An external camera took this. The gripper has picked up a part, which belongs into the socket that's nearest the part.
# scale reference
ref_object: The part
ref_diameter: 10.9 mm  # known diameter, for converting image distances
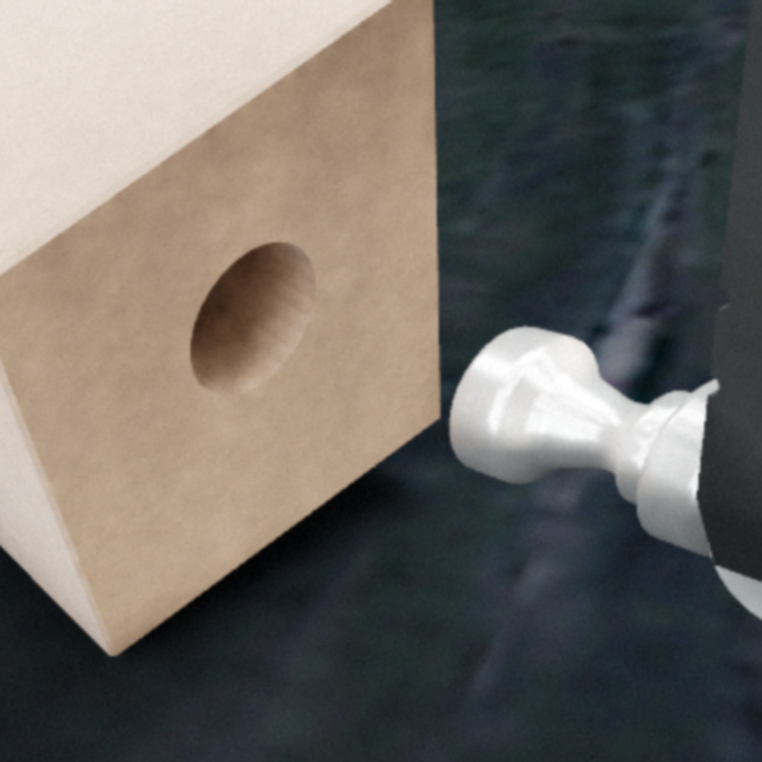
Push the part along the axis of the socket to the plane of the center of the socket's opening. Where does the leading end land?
(313, 292)

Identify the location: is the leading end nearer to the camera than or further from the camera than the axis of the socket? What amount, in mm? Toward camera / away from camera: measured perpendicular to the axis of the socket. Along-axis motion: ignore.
Further, 5 mm

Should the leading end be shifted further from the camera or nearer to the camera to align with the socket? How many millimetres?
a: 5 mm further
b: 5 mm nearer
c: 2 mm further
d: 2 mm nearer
b

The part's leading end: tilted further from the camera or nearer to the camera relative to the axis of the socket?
Further

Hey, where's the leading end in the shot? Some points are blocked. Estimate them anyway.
(499, 399)

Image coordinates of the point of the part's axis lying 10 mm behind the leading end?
(611, 433)

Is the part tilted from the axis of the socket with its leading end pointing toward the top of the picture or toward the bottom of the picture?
Down

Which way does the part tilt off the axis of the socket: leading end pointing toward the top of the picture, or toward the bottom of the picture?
Down

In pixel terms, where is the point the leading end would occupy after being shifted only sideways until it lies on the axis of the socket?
(434, 434)

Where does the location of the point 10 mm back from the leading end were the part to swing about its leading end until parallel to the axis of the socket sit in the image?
(606, 460)

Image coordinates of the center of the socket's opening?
(253, 322)

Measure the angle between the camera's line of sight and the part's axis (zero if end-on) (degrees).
52.6°
